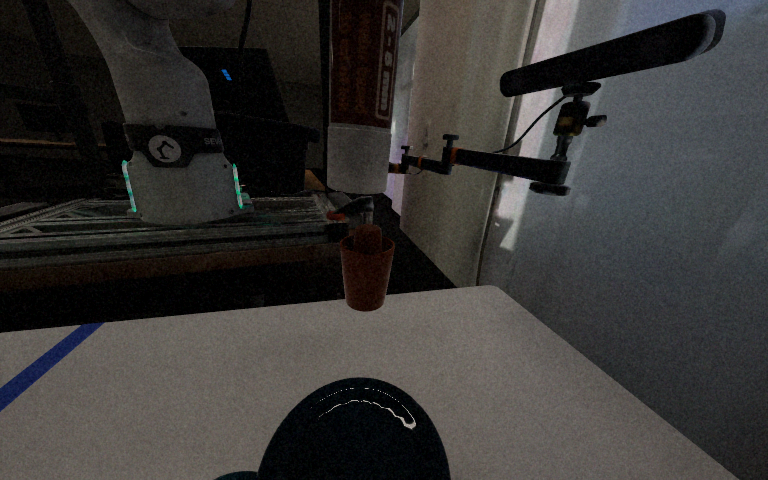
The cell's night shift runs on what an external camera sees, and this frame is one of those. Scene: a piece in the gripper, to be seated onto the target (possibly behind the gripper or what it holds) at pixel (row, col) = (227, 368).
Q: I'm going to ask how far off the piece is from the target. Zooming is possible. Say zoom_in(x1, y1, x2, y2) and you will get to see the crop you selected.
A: zoom_in(270, 40, 470, 240)
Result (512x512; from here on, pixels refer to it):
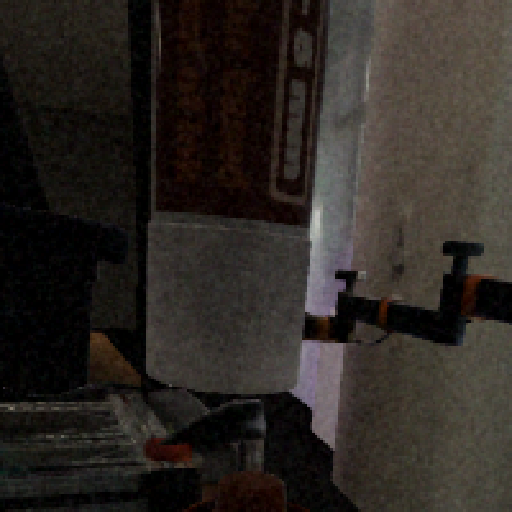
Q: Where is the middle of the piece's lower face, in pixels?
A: (223, 378)
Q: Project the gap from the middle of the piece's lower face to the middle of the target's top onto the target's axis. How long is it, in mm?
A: 13.1 mm
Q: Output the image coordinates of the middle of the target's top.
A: (252, 479)
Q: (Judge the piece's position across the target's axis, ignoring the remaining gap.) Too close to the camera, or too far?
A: Too close.
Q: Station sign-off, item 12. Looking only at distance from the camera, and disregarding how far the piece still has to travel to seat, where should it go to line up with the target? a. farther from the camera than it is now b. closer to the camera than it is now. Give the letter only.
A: a
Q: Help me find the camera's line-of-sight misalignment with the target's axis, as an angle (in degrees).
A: 71.4
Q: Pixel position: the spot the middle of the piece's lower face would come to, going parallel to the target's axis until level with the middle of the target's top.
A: (220, 482)
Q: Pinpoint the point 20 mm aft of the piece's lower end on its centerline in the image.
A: (233, 192)
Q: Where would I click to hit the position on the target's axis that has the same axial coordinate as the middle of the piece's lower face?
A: (256, 378)
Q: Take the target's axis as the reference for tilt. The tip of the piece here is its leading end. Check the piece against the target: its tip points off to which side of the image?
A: Left
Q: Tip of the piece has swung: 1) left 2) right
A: 1
